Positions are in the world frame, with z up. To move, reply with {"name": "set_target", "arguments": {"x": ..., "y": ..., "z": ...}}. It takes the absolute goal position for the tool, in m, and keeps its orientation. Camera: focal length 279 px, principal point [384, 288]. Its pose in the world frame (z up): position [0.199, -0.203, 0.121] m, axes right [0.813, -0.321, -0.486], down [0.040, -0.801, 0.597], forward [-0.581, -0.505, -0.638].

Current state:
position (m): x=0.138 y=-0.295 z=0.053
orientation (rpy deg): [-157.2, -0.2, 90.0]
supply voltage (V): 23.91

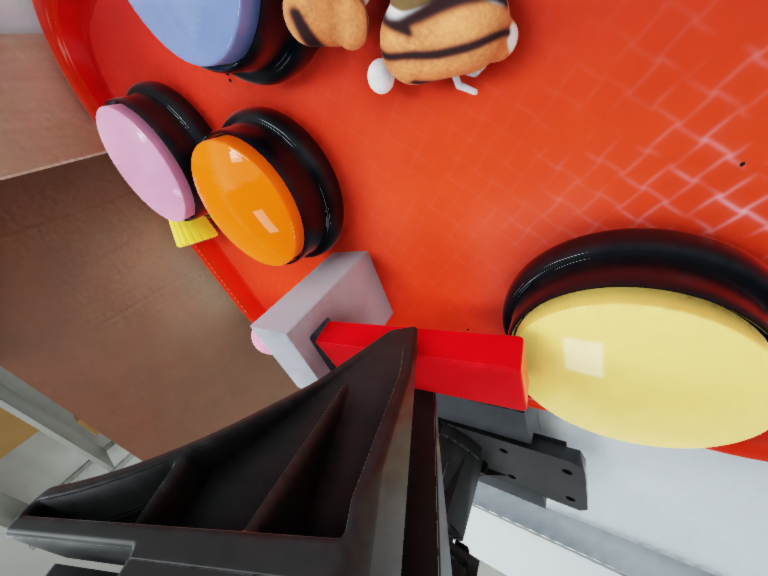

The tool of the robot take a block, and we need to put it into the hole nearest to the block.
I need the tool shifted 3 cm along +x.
{"name": "set_target", "arguments": {"x": 0.168, "y": -0.295, "z": 0.053}}
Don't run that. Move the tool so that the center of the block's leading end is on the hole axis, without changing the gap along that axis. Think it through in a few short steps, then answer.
Now at x=0.138 y=-0.295 z=0.053
Move by x=0.000 y=0.000 z=0.001
x: 0.138 + 0.000 = 0.138
y: -0.295 + 0.000 = -0.295
z: 0.053 + 0.001 = 0.054
Answer: {"name": "set_target", "arguments": {"x": 0.138, "y": -0.295, "z": 0.054}}
